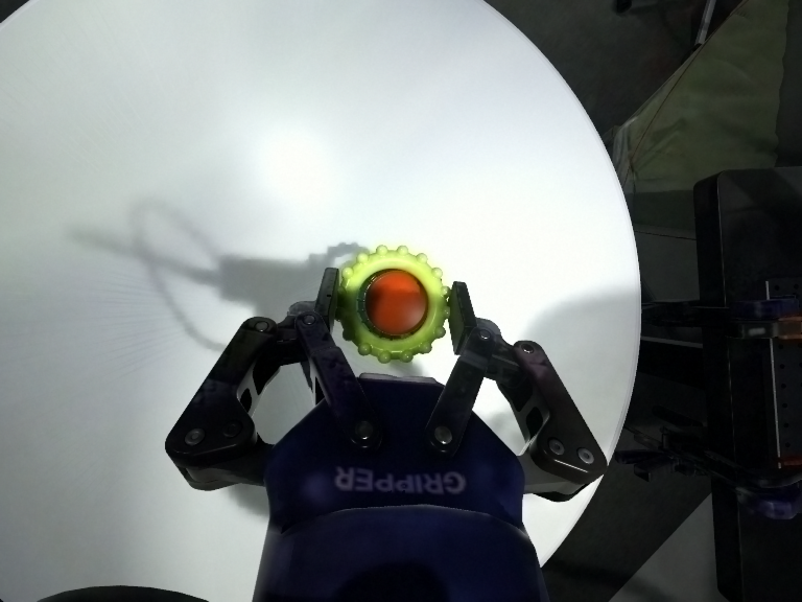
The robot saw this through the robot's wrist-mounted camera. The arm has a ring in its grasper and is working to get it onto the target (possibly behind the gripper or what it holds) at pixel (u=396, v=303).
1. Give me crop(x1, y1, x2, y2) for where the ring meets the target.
crop(320, 230, 480, 390)
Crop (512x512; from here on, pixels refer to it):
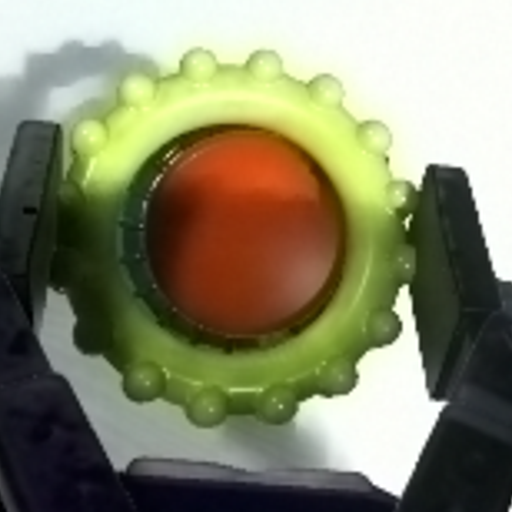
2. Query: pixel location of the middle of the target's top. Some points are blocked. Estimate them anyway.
(246, 234)
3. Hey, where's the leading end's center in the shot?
(229, 242)
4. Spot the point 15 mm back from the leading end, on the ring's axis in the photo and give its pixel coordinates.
(239, 231)
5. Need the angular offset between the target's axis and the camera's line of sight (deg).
0°
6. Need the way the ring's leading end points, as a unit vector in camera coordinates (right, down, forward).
[-0.13, 0.15, 0.98]
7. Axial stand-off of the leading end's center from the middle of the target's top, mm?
Can't tell exactly from nearly end-on: probably 0 to 16 mm. A look from the side would settle it.
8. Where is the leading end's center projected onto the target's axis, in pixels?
(246, 234)
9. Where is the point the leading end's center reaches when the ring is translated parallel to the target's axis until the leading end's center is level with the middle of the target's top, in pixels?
(230, 242)
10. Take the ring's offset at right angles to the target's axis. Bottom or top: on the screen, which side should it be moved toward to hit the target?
top
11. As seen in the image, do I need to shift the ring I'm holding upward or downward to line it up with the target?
upward
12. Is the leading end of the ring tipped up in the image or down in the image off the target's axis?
down
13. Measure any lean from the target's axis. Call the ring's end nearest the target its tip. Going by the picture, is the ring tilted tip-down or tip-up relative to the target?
tip-down
